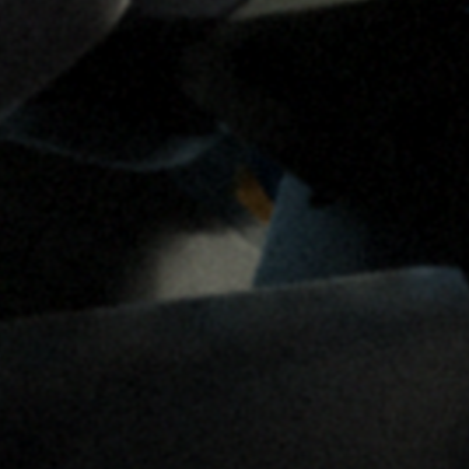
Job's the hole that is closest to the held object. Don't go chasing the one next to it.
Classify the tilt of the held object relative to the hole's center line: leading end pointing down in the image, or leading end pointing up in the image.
up

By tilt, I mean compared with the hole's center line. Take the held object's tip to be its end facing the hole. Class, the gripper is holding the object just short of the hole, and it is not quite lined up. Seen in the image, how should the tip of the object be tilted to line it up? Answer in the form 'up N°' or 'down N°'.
down 5°

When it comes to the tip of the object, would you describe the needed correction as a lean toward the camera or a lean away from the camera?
Toward

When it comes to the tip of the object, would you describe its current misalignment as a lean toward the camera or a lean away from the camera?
Away

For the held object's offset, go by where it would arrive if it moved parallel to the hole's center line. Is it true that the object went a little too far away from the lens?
No

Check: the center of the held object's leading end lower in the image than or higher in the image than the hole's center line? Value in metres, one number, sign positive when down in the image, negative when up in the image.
-0.0040

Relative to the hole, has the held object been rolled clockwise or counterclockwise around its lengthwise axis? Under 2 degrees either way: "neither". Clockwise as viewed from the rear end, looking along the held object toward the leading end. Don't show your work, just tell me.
clockwise

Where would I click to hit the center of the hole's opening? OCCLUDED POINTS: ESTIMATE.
(311, 239)

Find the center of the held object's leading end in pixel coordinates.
(284, 206)

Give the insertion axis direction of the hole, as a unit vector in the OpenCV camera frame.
[-0.70, 0.60, 0.38]

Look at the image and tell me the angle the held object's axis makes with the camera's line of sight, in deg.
51 degrees

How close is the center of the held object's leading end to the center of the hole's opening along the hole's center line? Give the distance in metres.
0.0017 m

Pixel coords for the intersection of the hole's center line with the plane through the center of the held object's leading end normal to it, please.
(323, 230)
